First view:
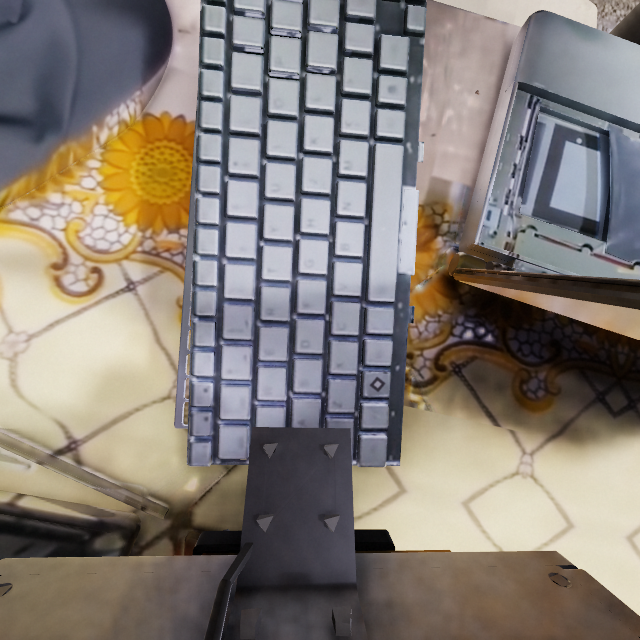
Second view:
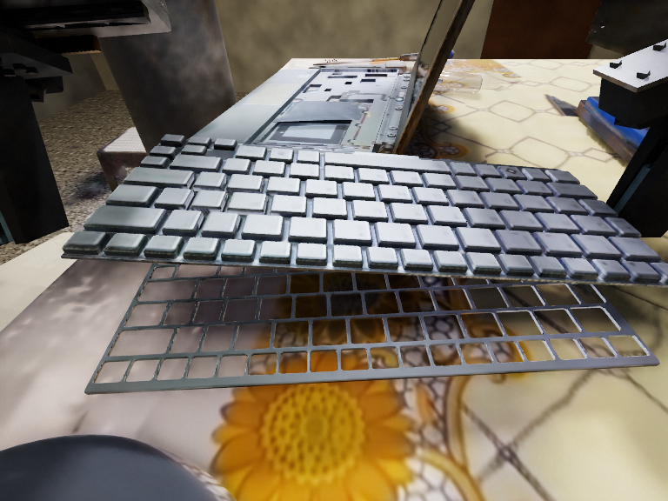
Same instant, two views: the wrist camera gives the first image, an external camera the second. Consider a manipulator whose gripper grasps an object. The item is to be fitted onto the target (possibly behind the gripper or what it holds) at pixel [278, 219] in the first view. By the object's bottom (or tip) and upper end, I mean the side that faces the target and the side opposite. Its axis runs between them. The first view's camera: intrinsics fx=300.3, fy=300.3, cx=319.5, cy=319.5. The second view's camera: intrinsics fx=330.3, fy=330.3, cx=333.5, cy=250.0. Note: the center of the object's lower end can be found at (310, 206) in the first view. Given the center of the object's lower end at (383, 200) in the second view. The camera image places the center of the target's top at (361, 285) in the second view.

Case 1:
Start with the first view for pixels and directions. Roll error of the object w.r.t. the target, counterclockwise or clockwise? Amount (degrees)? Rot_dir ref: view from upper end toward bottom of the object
0°
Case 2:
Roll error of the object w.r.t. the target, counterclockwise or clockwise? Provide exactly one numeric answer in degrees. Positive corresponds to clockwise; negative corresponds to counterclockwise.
0
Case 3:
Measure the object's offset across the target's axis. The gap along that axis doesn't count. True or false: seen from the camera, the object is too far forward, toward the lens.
True
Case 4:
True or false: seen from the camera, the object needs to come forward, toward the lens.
False
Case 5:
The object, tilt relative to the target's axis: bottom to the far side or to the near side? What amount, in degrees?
Far side, 7°
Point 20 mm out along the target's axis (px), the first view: (276, 204)
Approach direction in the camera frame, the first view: [-0.07, 0.09, 0.99]
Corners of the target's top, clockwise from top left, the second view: (166, 234), (539, 217), (664, 365), (80, 394)
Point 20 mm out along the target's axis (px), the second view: (362, 260)
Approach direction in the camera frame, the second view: [0.03, 0.74, 0.67]
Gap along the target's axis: 45 mm
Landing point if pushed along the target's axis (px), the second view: (378, 262)
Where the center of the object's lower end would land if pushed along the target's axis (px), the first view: (307, 239)
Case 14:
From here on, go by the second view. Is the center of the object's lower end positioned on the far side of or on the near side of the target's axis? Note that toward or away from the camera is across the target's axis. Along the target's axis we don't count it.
Far side
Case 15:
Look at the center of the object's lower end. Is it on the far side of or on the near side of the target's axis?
Far side
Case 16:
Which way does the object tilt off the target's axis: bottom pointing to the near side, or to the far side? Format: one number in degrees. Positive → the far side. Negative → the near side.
-2
